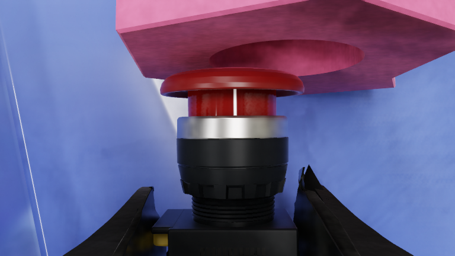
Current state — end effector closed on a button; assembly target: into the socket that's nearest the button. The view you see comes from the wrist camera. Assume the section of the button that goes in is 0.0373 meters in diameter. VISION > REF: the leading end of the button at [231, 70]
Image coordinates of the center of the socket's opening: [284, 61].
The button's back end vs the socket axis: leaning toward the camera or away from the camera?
Away
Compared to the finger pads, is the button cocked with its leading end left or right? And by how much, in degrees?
Left, 1°
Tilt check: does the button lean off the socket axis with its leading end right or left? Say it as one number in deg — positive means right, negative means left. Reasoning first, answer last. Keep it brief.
Leading end at [231, 70]
30 mm back along its center line: [233, 185]
If it were straight, that would be at [232, 186]
The difference has a component of 0.3 px left
At about 3.85 px/mm, that's 0.3 / 3.85 = 0.1 mm
Its back end leans asin(0.1 / 30) = 0° that way
Final answer: 0
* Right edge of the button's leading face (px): [291, 69]
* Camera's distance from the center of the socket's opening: 11.5 cm
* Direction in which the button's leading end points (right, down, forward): [-0.01, -1.00, -0.01]
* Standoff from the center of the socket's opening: 2.3 mm
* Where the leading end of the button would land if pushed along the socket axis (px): [231, 61]
